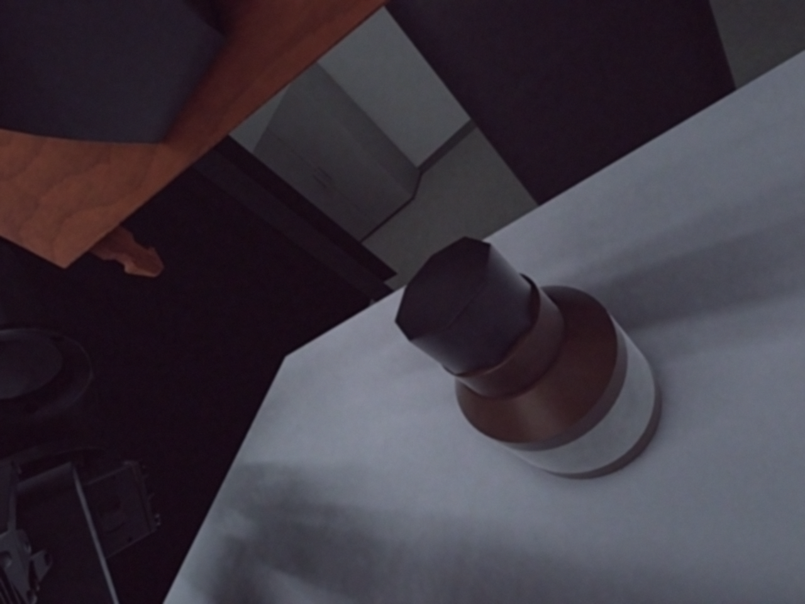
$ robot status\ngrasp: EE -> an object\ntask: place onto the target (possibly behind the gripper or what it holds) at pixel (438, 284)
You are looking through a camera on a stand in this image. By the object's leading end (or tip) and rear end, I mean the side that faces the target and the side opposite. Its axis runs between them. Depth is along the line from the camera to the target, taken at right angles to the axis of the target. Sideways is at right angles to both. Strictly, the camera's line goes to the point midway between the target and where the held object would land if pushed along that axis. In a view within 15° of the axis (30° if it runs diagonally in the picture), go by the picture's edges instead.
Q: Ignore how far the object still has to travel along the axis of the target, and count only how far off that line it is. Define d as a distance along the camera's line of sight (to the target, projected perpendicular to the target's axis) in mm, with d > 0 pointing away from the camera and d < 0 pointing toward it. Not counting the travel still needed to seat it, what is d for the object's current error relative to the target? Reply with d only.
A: -3.6
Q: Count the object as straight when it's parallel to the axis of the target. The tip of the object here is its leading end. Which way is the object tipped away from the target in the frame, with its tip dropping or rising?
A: dropping
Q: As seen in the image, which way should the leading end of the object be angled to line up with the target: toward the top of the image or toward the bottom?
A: top
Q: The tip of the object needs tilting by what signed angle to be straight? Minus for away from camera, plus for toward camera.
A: +14.1°
